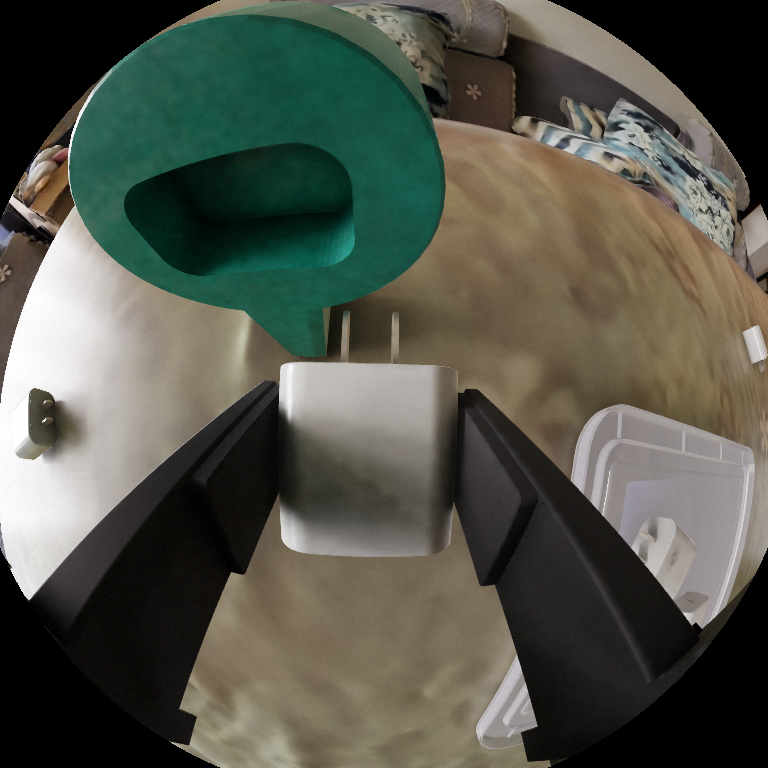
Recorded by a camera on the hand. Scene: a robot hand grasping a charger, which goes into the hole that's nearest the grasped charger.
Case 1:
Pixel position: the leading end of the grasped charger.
(371, 311)

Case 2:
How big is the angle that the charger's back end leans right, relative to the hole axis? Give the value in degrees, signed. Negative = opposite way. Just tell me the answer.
1.9

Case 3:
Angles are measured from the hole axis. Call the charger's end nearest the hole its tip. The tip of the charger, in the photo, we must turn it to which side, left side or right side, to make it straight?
right

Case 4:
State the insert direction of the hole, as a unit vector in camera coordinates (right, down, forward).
[0.01, -0.97, 0.23]

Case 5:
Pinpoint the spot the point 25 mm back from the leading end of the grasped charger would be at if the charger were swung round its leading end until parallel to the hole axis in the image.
(368, 406)

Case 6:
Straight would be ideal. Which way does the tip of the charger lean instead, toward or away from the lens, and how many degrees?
Toward the lens, 8.4°

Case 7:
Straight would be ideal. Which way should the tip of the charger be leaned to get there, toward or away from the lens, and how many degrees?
Away from the lens, 8.4°

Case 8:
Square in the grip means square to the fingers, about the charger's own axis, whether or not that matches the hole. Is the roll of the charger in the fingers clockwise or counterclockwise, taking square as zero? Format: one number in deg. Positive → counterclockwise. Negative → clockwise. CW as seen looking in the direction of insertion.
-0.9

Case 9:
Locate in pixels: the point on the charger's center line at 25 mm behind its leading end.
(368, 408)

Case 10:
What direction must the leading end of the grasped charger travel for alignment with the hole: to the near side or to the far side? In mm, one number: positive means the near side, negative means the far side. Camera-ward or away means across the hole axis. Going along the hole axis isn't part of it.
21.6

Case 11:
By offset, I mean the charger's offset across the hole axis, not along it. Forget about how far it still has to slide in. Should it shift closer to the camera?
Yes

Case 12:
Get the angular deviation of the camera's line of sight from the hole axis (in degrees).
49.4

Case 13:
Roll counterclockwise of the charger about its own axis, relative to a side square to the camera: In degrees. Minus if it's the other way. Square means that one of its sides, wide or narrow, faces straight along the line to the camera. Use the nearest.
0.3

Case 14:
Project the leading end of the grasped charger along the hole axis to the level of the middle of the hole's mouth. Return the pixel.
(371, 296)

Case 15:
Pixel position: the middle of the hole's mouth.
(233, 224)

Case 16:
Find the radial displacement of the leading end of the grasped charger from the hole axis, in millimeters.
40.4
